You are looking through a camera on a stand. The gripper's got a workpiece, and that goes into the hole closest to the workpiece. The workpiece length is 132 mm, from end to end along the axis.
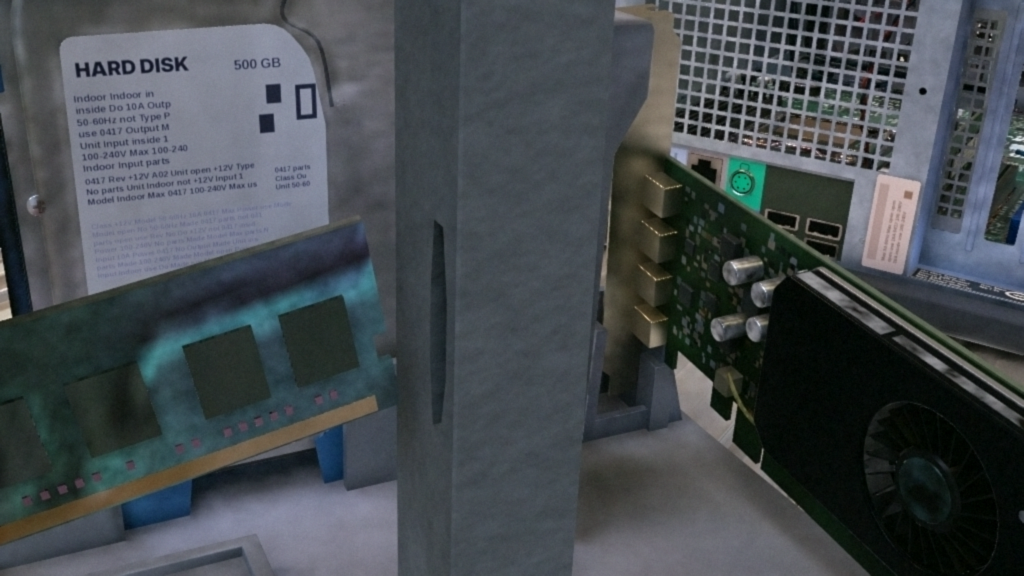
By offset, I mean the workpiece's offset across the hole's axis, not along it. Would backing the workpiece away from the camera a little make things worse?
Yes
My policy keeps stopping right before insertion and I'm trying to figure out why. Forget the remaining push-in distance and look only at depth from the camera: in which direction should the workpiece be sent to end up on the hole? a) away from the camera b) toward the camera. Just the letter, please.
b
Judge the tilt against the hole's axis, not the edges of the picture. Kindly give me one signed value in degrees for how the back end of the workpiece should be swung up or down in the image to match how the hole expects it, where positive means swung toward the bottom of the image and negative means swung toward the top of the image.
-8.7°
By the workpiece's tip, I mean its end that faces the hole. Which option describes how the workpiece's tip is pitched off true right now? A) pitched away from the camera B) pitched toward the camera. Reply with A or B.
B
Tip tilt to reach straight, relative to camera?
5.7° away from the camera.
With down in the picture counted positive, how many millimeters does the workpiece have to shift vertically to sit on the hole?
4 mm
